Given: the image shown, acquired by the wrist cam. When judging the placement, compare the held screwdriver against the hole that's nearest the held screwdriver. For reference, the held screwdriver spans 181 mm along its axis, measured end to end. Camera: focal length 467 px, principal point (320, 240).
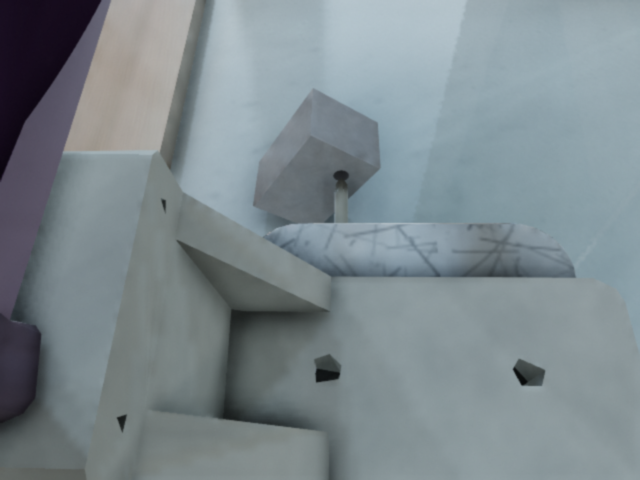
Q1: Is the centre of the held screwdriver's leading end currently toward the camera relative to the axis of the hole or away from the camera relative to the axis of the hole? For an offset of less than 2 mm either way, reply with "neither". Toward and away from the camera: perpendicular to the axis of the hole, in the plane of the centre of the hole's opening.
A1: neither

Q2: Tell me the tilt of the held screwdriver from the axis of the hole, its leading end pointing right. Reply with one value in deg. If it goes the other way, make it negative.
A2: 0

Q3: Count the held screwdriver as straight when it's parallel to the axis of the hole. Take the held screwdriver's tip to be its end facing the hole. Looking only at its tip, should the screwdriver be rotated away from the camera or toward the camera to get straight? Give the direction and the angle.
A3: Away from the camera, 9°

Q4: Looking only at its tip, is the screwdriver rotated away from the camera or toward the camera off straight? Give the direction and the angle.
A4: Toward the camera, 9°
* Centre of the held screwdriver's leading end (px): (341, 179)
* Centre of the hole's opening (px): (341, 175)
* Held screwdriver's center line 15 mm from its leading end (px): (341, 211)
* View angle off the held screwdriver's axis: 57°
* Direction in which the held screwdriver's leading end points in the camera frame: [0.03, -0.90, 0.44]
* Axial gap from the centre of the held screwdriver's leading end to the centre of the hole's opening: 2.1 mm
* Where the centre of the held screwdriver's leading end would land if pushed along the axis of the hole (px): (341, 175)
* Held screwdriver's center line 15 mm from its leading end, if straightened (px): (341, 208)
